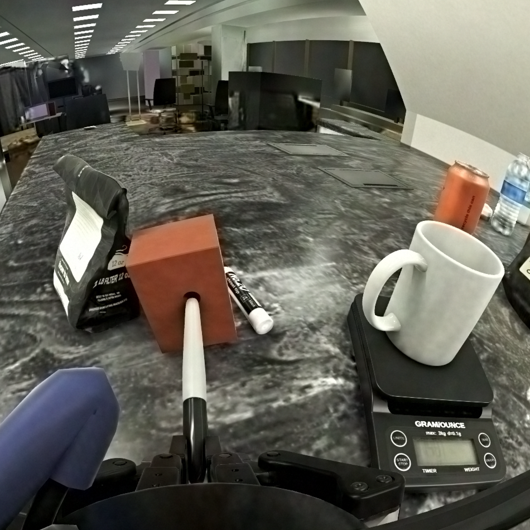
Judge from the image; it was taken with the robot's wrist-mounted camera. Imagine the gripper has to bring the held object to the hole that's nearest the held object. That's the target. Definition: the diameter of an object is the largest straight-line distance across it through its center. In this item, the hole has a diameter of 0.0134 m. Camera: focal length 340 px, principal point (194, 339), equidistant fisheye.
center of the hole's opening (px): (191, 298)
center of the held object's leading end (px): (192, 300)
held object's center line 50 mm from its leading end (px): (193, 352)
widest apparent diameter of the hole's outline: 18 px
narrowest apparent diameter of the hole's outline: 14 px
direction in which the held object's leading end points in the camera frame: [-0.02, -0.75, 0.66]
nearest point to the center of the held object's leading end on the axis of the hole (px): (191, 300)
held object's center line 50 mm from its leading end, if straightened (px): (194, 349)
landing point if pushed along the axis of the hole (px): (192, 298)

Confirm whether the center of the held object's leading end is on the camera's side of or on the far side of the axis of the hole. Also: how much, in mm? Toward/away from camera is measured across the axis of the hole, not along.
far side, 0.3 mm

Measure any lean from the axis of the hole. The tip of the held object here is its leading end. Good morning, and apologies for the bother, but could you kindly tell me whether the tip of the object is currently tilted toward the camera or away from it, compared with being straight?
Toward

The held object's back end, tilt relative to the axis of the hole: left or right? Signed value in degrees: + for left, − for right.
0.8
